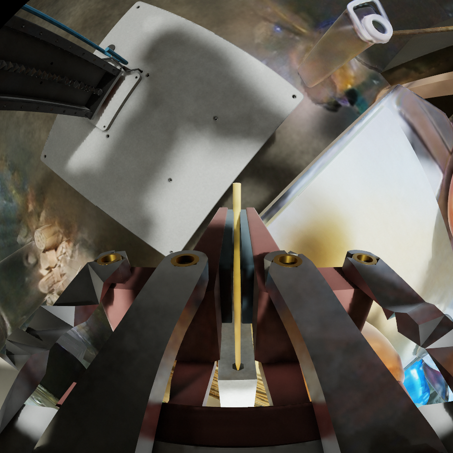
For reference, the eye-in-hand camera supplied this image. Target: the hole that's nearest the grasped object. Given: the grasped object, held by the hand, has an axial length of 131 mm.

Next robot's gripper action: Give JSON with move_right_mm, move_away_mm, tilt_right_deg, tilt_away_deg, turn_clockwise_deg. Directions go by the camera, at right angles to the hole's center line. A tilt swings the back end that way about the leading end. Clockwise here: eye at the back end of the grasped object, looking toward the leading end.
{"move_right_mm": 0.0, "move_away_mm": 5.0, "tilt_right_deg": 1, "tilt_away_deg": 0, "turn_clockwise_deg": 0}
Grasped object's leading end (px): [238, 369]
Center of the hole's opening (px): [238, 366]
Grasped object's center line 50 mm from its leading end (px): [237, 321]
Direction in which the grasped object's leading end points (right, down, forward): [-0.01, 0.92, 0.38]
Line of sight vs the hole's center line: 36 degrees
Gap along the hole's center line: 2.4 mm
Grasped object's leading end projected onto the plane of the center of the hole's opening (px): [238, 371]
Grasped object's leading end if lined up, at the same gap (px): [238, 364]
